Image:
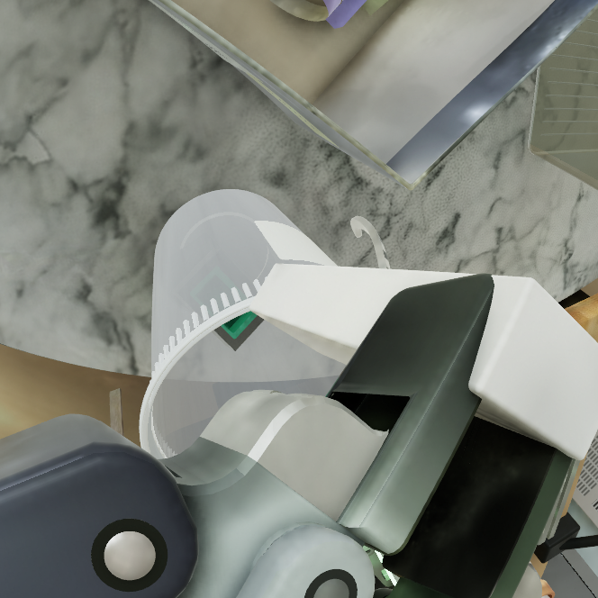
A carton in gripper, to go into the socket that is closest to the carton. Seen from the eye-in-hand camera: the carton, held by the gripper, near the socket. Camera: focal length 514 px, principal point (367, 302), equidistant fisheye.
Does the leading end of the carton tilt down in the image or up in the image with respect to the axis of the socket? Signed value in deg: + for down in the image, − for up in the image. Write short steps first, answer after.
Leading end at (297, 309)
50 mm back along its center line: (385, 332)
If it were straight, that would be at (390, 327)
The difference has a component of 5.1 px down in the image
At about 4.9 px/mm, that's 5.1 / 4.9 = 1.0 mm
Its back end leans asin(1.0 / 50) = 1° that way, so its leading end points up in the image
Final answer: -1
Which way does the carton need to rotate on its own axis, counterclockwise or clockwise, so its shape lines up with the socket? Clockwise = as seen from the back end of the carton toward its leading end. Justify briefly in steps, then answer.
Across its leading end, its midline runs from (284, 332) to (311, 286)
Matched to the socket, that would run from (280, 328) to (315, 290)
So it's rolled about 14° counterclockwise
Final answer: clockwise
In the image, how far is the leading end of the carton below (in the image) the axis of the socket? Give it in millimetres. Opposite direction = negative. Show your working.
Leading end at (297, 309), socket at (225, 302)
Gap along the axis ≈ 110.3 mm
Pushed straight in, it lands at (214, 292)
Its miss has a component of 10.5 px up in the image
Scale that way ≈ 2.04 px/mm
Offset = 10.5 / 2.04 = 5.1 mm
Final answer: -5.1
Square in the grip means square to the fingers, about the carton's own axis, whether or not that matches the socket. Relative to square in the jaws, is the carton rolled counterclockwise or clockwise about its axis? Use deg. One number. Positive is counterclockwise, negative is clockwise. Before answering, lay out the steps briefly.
Across its leading end, its midline runs from (284, 332) to (311, 286)
Square in the fingers, that would run from (280, 328) to (315, 290)
So it's rolled about 13° counterclockwise
Final answer: 13
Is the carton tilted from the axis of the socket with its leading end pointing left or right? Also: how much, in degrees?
right, 1°
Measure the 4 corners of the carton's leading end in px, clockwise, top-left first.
(275, 262), (345, 309), (320, 353), (247, 308)
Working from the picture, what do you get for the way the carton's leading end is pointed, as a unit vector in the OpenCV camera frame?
[-0.47, -0.08, 0.88]
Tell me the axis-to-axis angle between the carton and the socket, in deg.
2°
